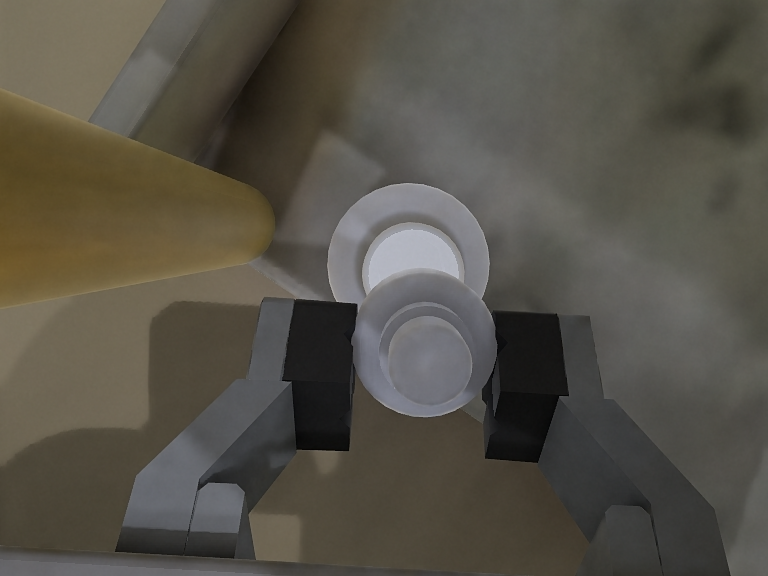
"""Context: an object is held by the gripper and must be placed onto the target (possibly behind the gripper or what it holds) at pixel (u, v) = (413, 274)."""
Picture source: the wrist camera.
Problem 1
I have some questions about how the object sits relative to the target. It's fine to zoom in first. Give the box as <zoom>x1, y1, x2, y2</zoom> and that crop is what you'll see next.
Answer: <zoom>240, 170, 580, 510</zoom>
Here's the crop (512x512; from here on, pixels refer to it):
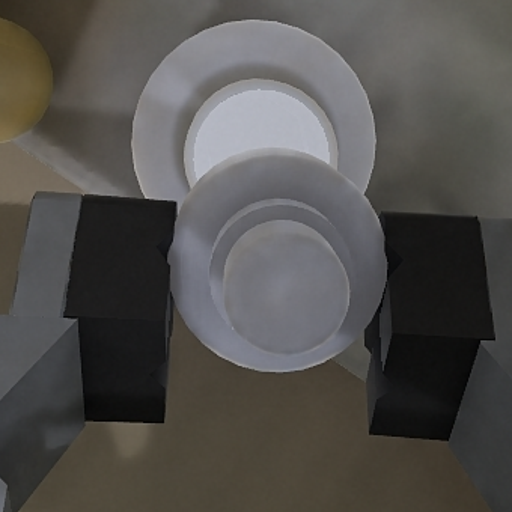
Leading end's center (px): (272, 246)
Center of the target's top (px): (261, 157)
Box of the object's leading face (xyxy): [173, 147, 371, 344]
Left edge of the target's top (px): (187, 157)
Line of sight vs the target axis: 3°
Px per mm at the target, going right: 9.0
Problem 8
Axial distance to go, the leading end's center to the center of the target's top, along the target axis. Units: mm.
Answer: Unclear when looking along the axis: roughly 0 to 15 mm. A side view would settle it.
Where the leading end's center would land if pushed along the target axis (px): (271, 243)
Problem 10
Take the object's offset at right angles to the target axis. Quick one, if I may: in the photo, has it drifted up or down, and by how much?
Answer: Down, 9.6 mm
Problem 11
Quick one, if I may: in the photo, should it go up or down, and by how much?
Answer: Up, 9.6 mm
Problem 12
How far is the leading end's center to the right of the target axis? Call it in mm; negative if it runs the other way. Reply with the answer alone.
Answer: 1.1
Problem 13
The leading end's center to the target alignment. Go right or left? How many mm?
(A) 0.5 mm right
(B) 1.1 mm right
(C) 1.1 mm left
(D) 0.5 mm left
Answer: C
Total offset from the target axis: 9.7 mm
